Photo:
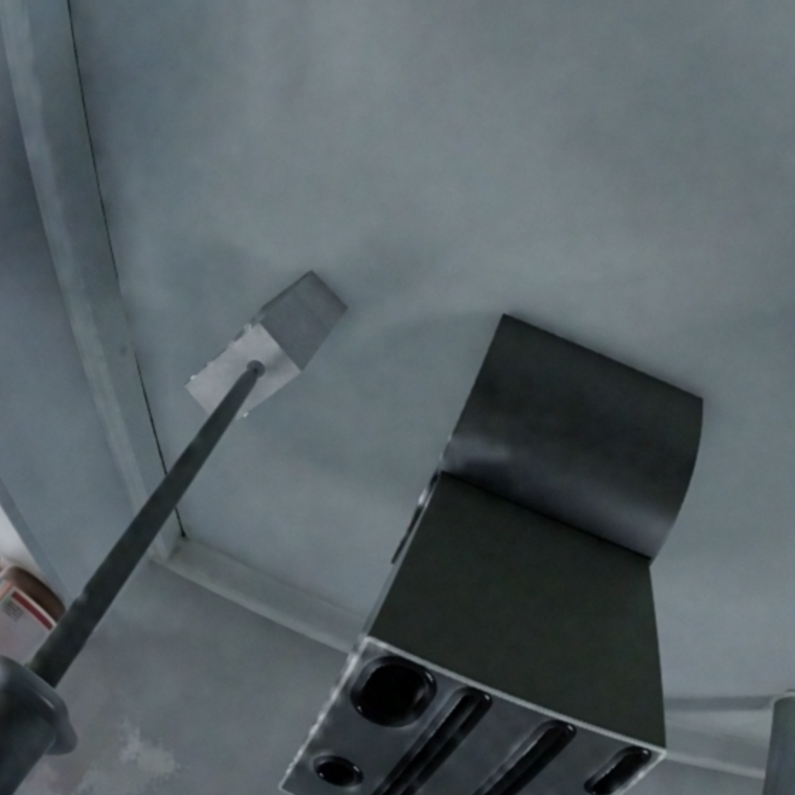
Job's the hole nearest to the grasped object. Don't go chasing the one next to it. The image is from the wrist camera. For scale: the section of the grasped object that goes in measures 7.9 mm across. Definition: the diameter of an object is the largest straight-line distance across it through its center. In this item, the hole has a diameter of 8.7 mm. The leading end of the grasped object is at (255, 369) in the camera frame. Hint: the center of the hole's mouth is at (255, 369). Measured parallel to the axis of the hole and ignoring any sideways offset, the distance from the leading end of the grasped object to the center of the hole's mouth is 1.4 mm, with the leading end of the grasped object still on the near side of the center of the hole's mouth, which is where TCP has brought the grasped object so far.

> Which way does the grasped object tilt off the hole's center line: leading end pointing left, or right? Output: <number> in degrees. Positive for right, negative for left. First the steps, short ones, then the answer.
Leading end at (255, 369)
50 mm back along its center line: (218, 423)
If it were straight, that would be at (211, 417)
The difference has a component of 6.0 px right
At about 2.48 px/mm, that's 6.0 / 2.48 = 2.4 mm
Its rear end leans asin(2.4 / 50) = 3° that way, so its leading end points left
Answer: -3

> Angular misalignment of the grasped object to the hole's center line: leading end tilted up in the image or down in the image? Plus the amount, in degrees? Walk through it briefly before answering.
Leading end at (255, 369)
50 mm back along its center line: (218, 423)
If it were straight, that would be at (211, 417)
The difference has a component of 4.6 px down in the image
At about 2.38 px/mm, that's 4.6 / 2.38 = 1.9 mm
Its rear end leans asin(1.9 / 50) = 2° that way, so its leading end points up in the image
Answer: up, 2 degrees

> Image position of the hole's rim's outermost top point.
(255, 359)

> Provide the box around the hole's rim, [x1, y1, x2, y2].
[246, 359, 265, 378]

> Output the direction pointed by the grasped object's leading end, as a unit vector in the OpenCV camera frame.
[0.21, -0.32, 0.92]

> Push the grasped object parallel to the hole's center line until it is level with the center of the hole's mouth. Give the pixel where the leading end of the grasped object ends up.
(256, 368)
